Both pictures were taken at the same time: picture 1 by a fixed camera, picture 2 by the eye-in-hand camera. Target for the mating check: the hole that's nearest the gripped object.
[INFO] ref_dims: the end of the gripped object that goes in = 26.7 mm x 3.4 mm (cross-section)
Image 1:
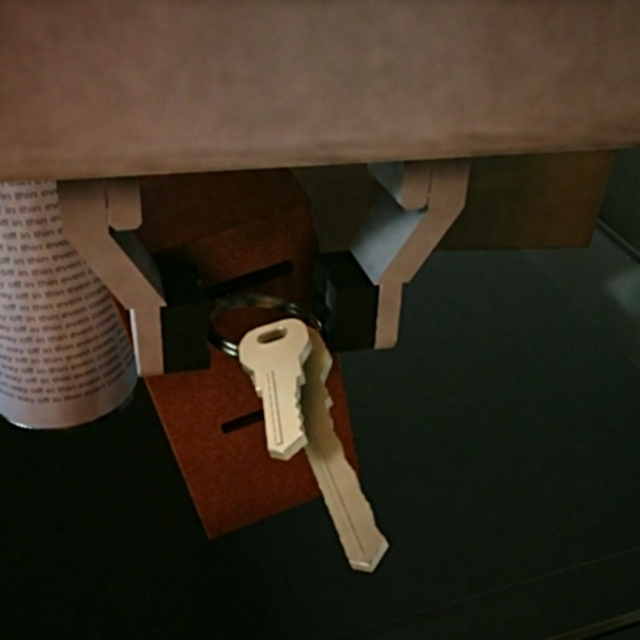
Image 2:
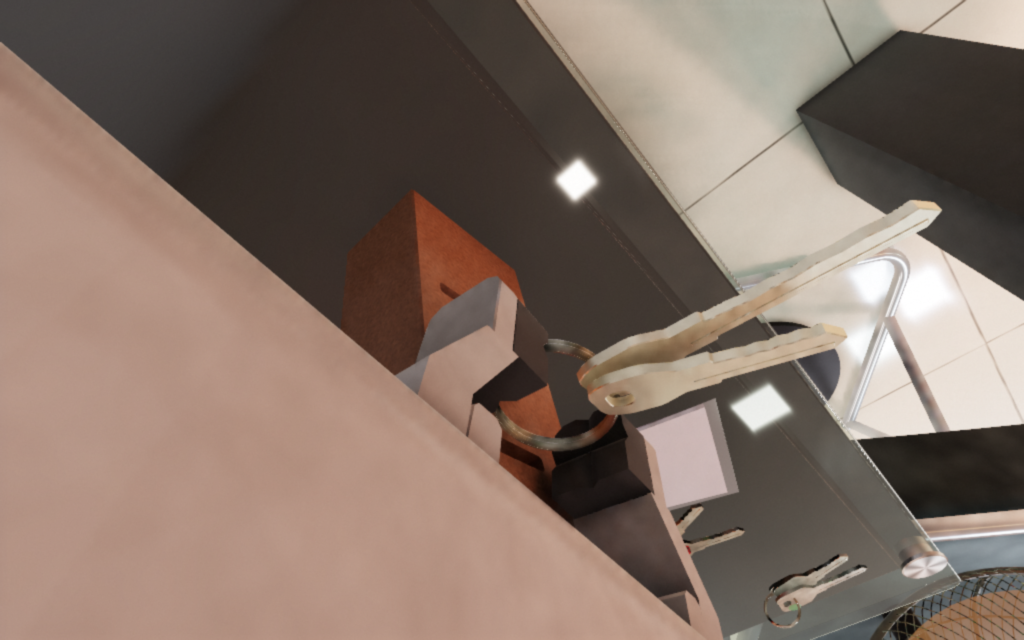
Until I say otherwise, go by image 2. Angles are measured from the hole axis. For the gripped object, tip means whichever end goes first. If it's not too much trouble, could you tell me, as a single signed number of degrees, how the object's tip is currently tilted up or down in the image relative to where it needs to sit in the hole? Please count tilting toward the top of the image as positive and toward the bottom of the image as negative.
+9°

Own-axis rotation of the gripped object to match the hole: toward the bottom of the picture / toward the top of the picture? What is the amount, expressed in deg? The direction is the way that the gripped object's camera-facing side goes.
22° down

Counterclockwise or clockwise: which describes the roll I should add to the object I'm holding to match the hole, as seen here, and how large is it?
Counterclockwise, 22°.

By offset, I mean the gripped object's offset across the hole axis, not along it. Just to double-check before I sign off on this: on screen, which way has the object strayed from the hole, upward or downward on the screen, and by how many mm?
Upward, 4.7 mm

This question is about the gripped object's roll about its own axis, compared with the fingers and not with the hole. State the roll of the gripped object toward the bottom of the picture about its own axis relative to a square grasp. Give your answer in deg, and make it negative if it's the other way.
-9
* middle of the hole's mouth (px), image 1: [237, 284]
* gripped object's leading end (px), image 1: [255, 298]
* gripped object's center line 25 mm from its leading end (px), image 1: [274, 358]
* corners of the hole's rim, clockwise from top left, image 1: [177, 297], [291, 258], [294, 272], [181, 311]
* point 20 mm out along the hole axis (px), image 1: [262, 336]
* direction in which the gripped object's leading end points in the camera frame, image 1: [-0.22, -0.51, 0.83]
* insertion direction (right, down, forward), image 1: [-0.34, -0.58, 0.74]
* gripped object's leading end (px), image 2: [498, 421]
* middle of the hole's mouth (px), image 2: [503, 445]
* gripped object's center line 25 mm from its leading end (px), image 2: [603, 374]
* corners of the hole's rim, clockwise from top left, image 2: [455, 415], [541, 457], [545, 473], [457, 431]
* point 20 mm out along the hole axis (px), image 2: [577, 396]
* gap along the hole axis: 2.3 mm
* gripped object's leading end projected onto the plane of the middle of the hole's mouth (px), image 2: [490, 426]
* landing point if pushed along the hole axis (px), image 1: [252, 292]
